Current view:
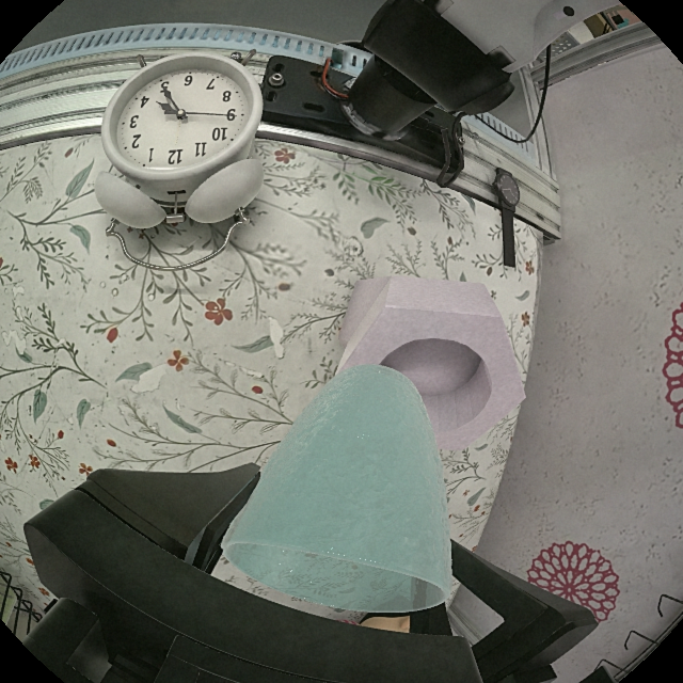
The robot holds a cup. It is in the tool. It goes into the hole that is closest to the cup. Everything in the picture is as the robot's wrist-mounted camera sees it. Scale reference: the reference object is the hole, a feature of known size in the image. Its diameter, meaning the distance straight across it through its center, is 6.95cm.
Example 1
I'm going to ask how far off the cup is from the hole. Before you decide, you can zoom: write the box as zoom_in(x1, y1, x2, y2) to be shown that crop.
zoom_in(190, 290, 560, 660)
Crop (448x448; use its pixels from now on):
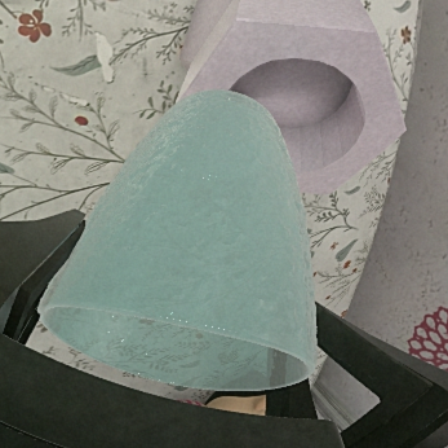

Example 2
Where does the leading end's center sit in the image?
(221, 136)

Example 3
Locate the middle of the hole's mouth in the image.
(292, 122)

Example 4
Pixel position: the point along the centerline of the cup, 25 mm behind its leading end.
(212, 177)

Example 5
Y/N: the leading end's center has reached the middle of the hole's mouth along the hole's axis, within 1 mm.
No

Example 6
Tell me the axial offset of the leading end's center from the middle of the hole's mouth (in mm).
14 mm

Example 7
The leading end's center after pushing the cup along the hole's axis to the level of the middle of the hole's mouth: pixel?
(225, 117)

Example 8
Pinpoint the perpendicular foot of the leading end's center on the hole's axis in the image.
(293, 142)

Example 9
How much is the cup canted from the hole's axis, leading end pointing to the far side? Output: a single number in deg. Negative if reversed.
1

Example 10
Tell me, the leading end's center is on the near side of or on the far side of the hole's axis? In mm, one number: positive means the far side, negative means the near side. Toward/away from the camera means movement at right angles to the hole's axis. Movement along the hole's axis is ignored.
0

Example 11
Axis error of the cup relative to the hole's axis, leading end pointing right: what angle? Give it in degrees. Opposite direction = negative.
-1

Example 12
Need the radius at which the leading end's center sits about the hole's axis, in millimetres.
32 mm
